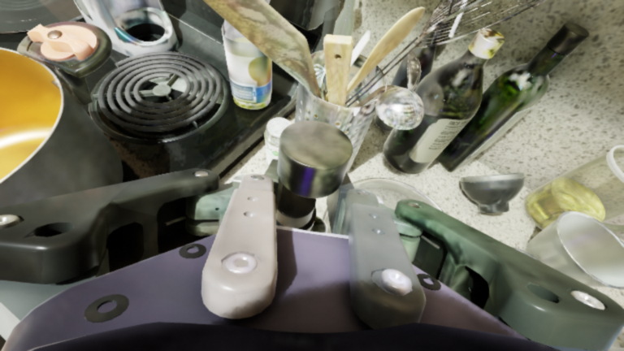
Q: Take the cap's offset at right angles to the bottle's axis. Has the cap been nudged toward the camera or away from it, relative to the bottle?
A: Toward it

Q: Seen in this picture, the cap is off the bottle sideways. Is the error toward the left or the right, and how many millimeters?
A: Toward the right, 5.0 mm

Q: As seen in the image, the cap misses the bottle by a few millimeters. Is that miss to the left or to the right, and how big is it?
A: To the right, 5.0 mm

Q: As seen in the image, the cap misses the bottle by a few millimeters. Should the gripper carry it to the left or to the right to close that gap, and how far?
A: To the left, 5.0 mm

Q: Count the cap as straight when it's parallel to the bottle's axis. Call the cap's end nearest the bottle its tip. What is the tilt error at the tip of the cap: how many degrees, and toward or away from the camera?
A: 12° toward the camera
